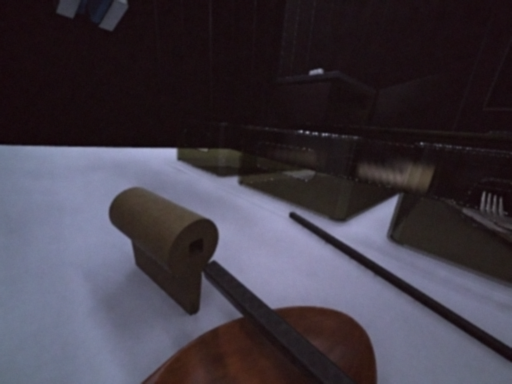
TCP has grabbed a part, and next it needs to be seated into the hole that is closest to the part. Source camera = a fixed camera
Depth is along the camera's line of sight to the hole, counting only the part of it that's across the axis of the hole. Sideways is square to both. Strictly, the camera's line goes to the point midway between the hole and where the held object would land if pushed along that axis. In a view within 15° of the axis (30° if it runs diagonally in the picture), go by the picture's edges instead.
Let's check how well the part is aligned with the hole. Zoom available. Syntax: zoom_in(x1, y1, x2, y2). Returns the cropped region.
zoom_in(180, 210, 290, 320)
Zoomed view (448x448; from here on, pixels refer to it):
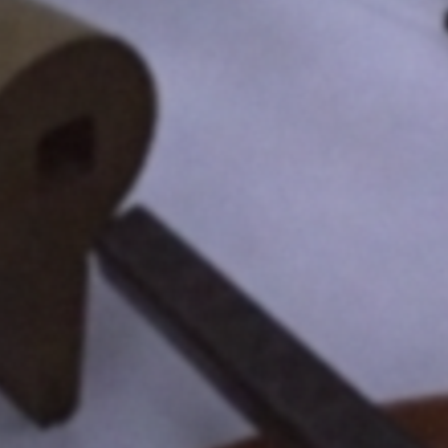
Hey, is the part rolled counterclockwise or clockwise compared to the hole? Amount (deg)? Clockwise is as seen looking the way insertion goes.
15° counterclockwise
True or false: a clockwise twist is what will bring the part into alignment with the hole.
True
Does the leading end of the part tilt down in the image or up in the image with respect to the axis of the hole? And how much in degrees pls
6° up
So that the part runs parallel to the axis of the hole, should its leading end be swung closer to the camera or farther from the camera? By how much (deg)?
3° closer
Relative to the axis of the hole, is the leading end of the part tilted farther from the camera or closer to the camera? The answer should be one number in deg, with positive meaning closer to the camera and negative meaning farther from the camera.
-3
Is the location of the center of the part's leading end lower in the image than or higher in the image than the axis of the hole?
Lower
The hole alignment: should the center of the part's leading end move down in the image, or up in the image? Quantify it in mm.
3.2 mm up
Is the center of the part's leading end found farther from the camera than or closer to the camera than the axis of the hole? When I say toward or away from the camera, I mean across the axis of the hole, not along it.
Farther
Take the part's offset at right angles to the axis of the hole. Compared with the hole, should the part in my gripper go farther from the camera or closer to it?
It should go closer to the camera.
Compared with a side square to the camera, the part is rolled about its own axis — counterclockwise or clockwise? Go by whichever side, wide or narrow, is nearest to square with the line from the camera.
Clockwise
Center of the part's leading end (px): [115, 234]
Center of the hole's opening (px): [66, 154]
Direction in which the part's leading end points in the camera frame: [-0.71, -0.30, 0.63]
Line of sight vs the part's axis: 51°
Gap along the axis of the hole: 6.7 mm
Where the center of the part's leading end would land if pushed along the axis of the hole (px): [66, 201]
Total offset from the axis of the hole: 4.9 mm
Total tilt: 7°
